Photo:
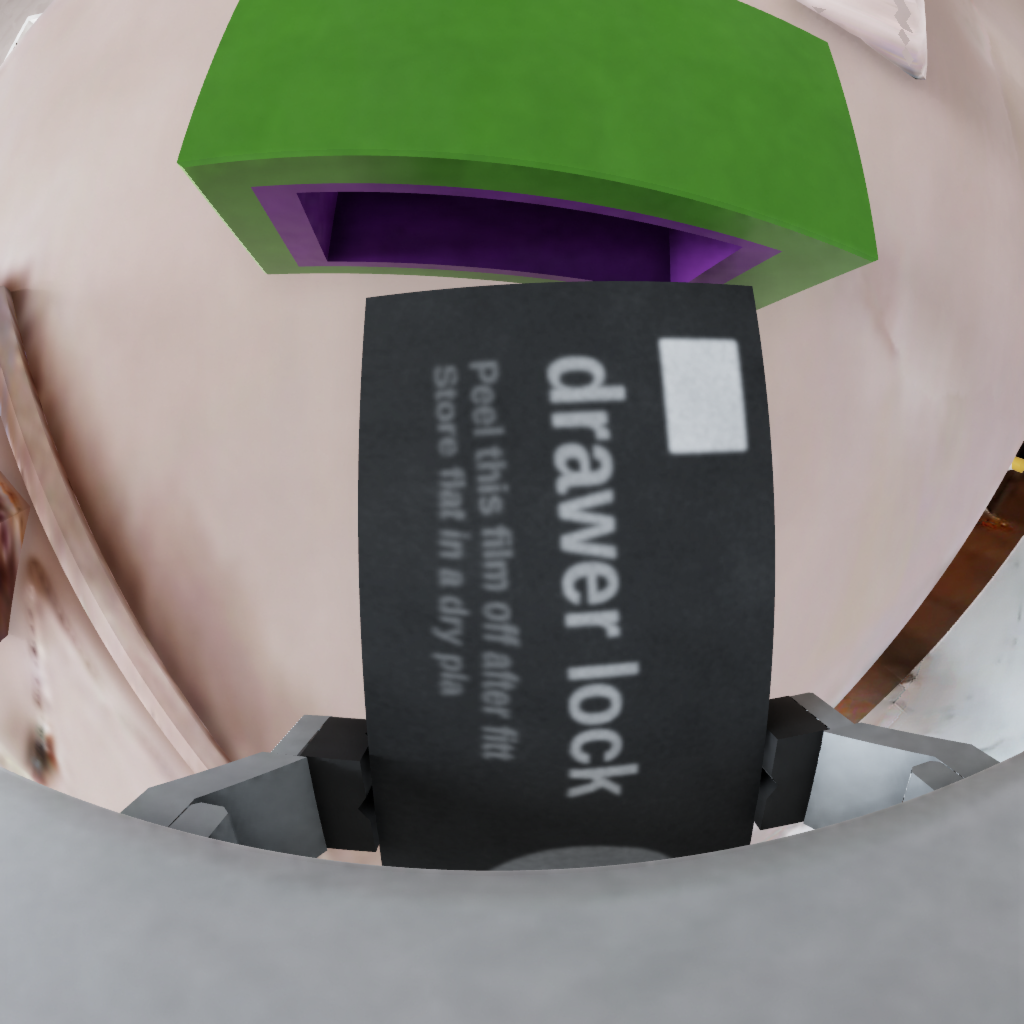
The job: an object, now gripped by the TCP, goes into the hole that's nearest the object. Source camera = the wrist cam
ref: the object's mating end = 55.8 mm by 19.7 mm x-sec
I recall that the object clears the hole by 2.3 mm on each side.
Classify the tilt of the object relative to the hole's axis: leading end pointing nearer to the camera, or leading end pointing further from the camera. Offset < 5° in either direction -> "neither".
neither

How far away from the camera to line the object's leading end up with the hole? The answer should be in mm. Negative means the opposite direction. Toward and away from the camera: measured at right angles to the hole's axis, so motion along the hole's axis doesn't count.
-3.9

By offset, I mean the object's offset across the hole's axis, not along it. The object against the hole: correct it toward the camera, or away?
toward the camera

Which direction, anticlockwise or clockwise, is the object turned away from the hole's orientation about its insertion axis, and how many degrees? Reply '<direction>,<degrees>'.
anticlockwise,10

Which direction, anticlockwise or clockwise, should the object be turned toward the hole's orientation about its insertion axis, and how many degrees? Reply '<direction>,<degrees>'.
clockwise,10

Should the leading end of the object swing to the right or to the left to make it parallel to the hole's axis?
right
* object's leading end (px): [560, 300]
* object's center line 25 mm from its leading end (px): [567, 465]
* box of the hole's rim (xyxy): [296, 192, 743, 293]
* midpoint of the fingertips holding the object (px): [564, 750]
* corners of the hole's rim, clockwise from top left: [296, 192], [743, 247], [670, 293], [327, 261]
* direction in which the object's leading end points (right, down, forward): [-0.03, -1.00, -0.07]
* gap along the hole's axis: 7.9 mm
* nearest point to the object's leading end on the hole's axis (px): [516, 289]
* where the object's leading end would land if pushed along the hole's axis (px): [561, 253]
